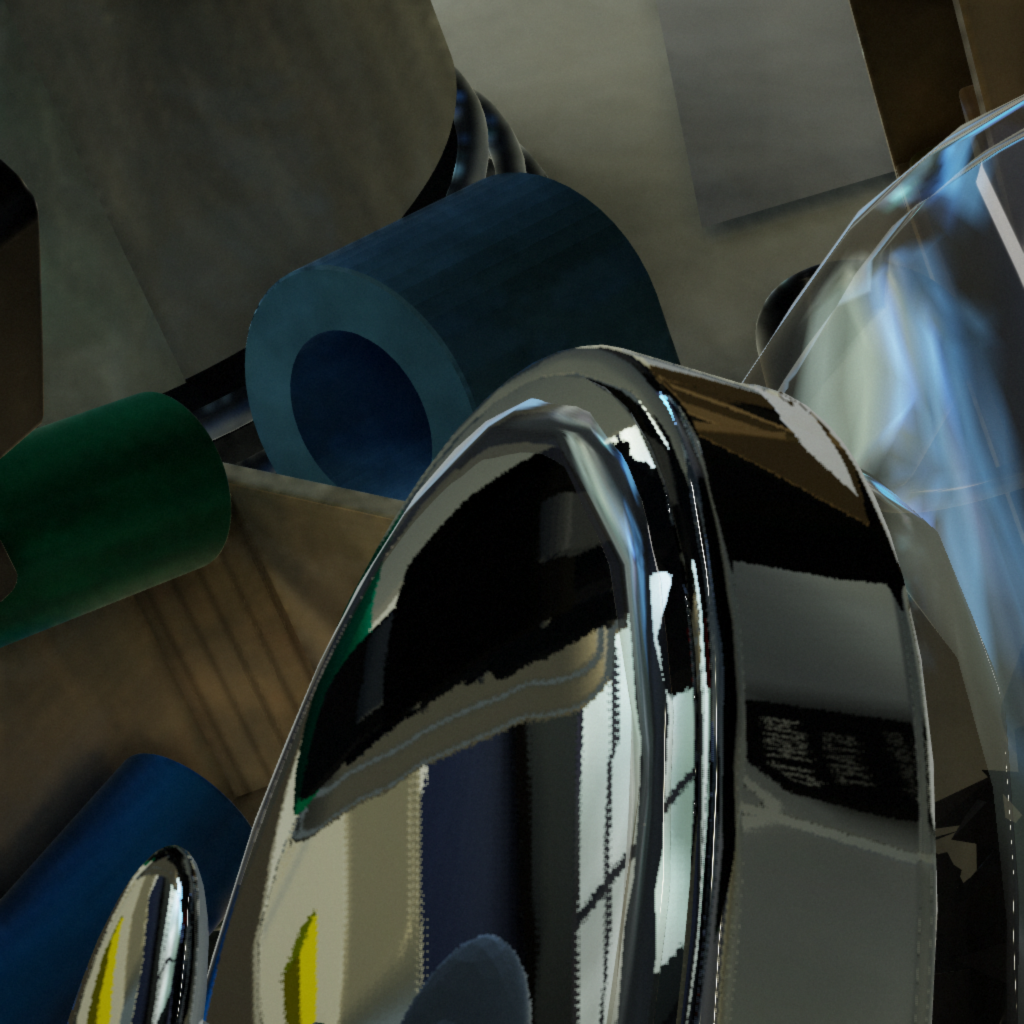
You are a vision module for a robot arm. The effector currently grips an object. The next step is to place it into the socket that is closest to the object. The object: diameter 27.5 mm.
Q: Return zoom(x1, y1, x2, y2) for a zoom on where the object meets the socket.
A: zoom(0, 80, 590, 670)
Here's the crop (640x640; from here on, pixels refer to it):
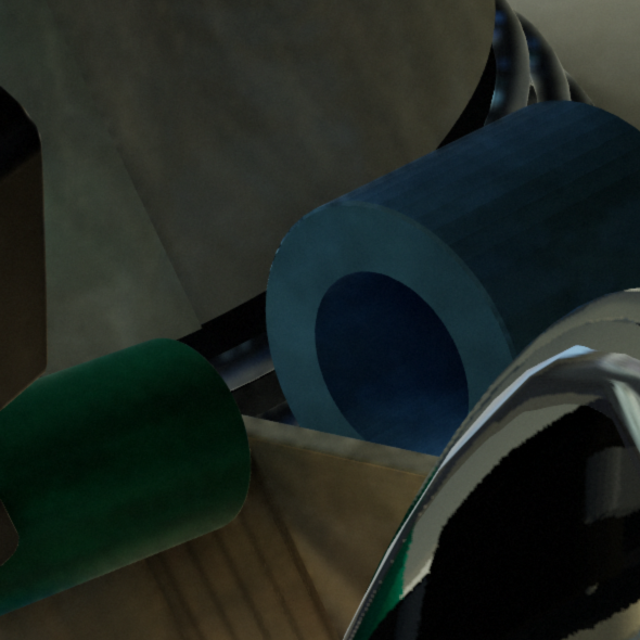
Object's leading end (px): (187,433)
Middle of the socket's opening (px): (390,368)
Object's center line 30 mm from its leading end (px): (11,498)
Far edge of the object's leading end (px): (138,460)
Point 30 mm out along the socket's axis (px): (245,447)
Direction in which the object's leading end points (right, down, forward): [0.70, -0.29, 0.65]
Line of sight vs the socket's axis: 49°
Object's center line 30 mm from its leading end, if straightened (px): (25,519)
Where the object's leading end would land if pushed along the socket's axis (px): (365,338)
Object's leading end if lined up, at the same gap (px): (213,465)
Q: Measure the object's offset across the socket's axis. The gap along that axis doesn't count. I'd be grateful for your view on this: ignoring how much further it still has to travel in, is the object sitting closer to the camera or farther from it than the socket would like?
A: farther
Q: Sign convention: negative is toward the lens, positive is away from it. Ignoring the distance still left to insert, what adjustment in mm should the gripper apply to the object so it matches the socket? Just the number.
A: -2
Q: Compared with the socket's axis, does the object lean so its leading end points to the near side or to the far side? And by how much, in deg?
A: Near side, 2°
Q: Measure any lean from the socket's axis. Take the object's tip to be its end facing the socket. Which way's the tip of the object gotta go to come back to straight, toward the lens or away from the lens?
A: Away
